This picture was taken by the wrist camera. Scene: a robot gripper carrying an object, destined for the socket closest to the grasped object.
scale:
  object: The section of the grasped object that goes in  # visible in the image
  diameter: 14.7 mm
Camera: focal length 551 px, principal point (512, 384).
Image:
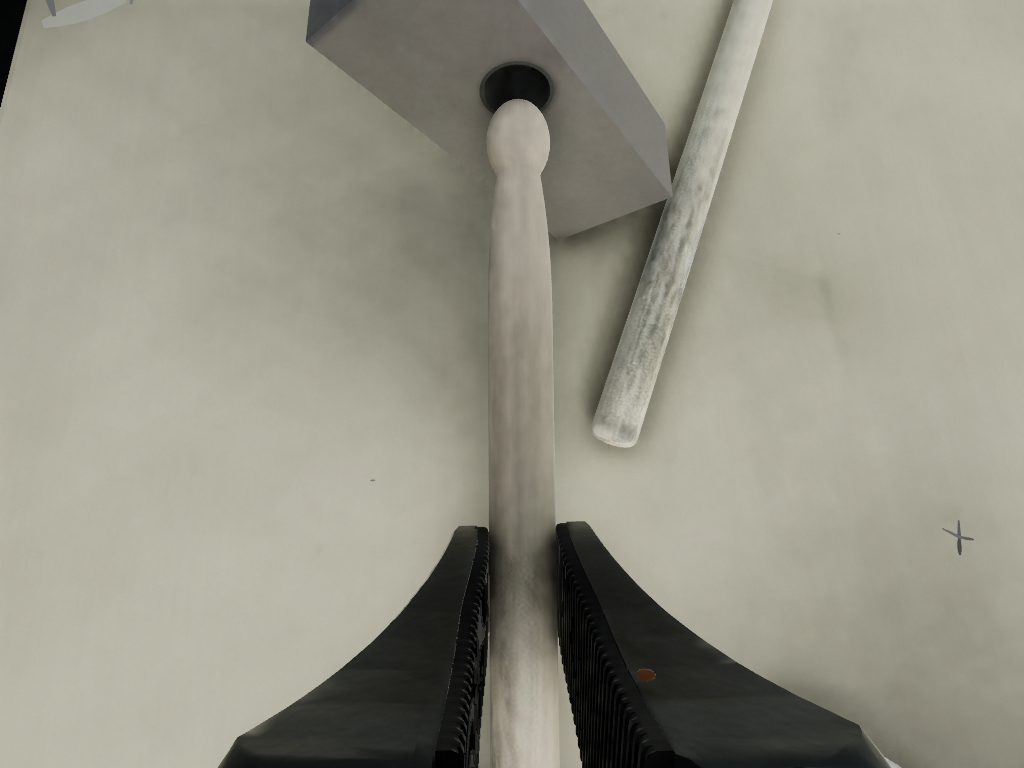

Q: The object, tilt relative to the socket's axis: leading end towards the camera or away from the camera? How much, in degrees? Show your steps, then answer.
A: Leading end at (517, 103)
50 mm back along its center line: (520, 314)
If it were straight, that would be at (522, 300)
The difference has a component of 17.4 px away from the camera
At about 1.88 px/mm, that's 17.4 / 1.88 = 9.3 mm
Its rear end leans asin(9.3 / 50) = 11° that way, so its leading end points towards the camera
=> 11° towards
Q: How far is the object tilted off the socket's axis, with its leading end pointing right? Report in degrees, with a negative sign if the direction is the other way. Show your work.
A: Leading end at (517, 103)
50 mm back along its center line: (520, 314)
If it were straight, that would be at (522, 300)
The difference has a component of 2.6 px left
At about 4.63 px/mm, that's 2.6 / 4.63 = 0.6 mm
Its rear end leans asin(0.6 / 50) = 1° that way, so its leading end points right
=> 1
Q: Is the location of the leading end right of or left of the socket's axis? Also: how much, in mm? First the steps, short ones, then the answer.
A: Leading end at (517, 103), socket at (516, 92)
Gap along the axis ≈ 2.7 mm
Pushed straight in, it lands at (517, 93)
Its miss has a component of 0.7 px right
Scale that way ≈ 4.28 px/mm
Offset = 0.7 / 4.28 = 0.2 mm
=> 0.2 mm right
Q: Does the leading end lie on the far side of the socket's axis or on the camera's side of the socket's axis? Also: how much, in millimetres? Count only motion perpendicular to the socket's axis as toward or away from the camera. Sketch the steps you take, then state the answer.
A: Leading end at (517, 103), socket at (516, 92)
Gap along the axis ≈ 2.7 mm
Pushed straight in, it lands at (517, 93)
Its miss has a component of 1.5 px away from the camera
Scale that way ≈ 3.35 px/mm
Offset = 1.5 / 3.35 = 0.4 mm
=> 0.4 mm to the far side
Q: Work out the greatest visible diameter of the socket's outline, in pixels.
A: 67
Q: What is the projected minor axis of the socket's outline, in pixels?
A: 52
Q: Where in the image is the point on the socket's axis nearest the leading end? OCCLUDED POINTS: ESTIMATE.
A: (516, 101)
